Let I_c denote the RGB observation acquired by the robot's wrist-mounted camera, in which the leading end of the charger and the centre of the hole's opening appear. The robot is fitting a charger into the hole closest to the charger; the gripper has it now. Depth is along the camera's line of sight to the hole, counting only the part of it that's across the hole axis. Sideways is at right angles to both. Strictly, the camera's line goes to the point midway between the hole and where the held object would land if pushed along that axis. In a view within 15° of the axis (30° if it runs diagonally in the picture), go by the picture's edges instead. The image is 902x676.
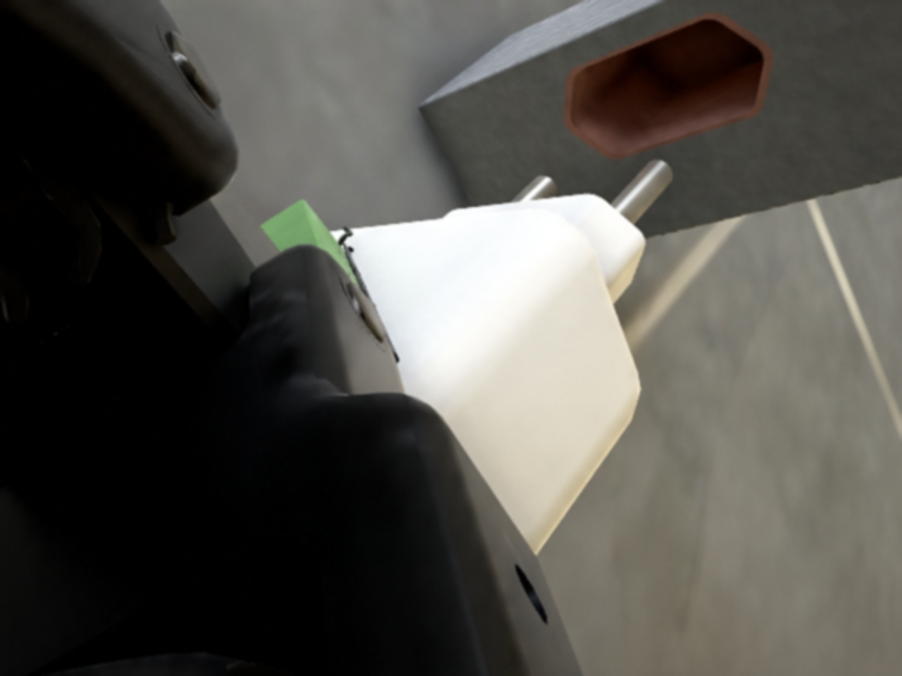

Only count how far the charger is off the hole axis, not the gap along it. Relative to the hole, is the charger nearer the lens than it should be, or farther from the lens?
Farther
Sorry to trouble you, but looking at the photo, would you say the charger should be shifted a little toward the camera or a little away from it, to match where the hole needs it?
toward
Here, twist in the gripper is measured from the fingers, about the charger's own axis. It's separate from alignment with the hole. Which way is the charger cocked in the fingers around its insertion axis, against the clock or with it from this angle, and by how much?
With the clock, 8°
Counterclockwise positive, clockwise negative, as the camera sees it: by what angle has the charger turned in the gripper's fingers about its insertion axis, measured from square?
-8°
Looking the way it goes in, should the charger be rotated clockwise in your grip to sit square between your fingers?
No
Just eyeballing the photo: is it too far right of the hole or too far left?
It's too far right.
